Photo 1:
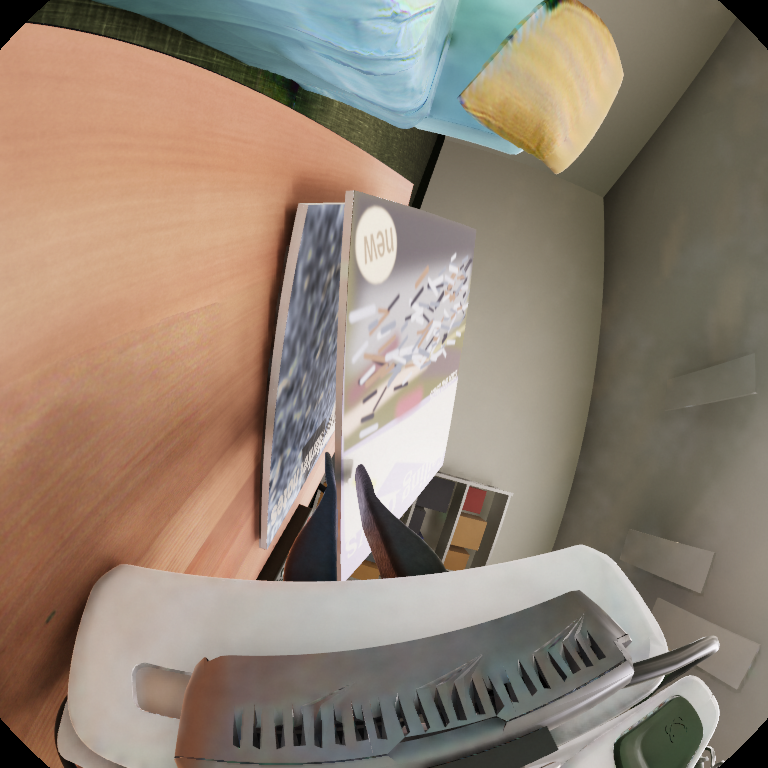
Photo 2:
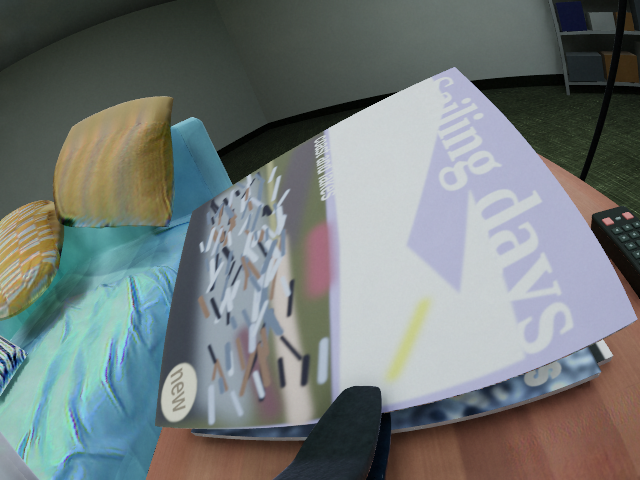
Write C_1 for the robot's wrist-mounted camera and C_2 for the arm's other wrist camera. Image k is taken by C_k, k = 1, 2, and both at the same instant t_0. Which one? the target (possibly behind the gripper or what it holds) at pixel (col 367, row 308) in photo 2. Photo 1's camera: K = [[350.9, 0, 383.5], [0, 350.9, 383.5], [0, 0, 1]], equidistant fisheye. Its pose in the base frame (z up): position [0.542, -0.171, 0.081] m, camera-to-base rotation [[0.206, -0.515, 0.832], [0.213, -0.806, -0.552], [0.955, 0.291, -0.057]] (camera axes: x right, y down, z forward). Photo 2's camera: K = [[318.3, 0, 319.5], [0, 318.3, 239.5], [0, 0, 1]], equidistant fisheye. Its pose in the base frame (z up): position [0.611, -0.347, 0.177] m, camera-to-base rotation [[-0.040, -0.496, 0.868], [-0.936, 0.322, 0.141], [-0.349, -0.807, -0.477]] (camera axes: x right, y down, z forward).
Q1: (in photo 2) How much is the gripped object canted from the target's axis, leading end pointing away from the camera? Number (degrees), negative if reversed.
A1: 18
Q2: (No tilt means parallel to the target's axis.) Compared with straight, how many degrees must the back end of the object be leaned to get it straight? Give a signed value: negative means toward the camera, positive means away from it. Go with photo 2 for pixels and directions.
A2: +18°
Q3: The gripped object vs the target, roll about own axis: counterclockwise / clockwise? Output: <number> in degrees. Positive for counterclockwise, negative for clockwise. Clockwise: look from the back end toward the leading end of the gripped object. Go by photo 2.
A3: -2
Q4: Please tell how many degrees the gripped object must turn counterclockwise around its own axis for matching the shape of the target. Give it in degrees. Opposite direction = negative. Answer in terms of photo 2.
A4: 2
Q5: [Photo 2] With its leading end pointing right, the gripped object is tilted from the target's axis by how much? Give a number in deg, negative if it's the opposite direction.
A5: 15
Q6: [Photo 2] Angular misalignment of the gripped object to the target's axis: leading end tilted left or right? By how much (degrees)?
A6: Right, 15 degrees
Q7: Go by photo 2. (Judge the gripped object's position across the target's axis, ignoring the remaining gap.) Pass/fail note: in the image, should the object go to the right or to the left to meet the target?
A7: To the right
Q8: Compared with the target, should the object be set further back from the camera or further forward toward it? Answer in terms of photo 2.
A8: Further back
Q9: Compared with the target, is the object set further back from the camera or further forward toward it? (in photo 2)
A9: Further forward
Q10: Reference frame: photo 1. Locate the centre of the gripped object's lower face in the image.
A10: [413, 388]
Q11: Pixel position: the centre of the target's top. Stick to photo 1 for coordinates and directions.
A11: [326, 364]
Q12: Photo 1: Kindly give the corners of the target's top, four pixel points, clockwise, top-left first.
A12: [304, 183], [386, 204], [336, 427], [267, 553]
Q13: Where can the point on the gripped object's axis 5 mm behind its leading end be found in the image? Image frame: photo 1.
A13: [419, 390]
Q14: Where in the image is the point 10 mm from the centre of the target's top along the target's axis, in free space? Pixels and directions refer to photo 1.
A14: [337, 367]
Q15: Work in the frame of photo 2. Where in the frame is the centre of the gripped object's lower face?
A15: [315, 242]
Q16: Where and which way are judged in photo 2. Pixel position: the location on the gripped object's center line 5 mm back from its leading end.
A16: [310, 238]
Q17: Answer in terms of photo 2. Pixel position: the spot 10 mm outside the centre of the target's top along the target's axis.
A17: [363, 298]
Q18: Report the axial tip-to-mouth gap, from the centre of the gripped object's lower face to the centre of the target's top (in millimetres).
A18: 76.3 mm
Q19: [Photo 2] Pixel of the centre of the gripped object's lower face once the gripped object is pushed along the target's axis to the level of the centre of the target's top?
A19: [353, 328]
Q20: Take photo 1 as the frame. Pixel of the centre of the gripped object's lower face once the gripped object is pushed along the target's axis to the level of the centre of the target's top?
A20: [321, 360]
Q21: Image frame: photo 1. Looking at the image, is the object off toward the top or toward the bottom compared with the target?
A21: It's off toward the top of the image.
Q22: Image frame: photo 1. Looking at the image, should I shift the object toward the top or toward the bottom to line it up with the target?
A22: Shift it toward the bottom of the image.
